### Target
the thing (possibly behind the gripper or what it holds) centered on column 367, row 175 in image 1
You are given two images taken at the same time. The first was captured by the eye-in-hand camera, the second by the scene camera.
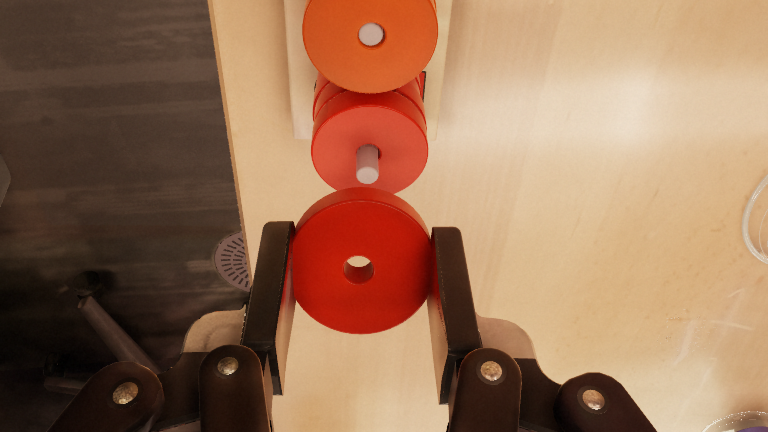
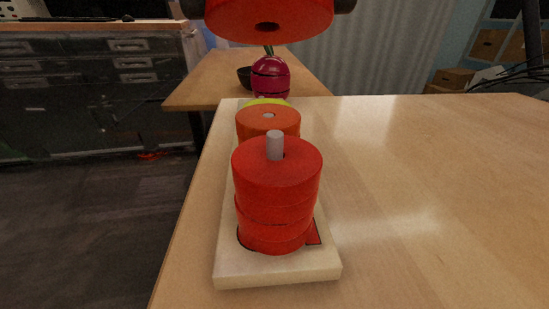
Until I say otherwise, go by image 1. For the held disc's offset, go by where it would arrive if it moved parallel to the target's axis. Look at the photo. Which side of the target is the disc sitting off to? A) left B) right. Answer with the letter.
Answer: A

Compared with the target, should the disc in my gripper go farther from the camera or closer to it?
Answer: It should go farther from the camera.

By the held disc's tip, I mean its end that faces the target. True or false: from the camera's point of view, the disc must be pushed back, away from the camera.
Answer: True

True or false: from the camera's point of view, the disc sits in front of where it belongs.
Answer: True

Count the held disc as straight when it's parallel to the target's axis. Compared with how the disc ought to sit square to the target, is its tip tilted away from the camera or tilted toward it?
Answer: Away from the camera
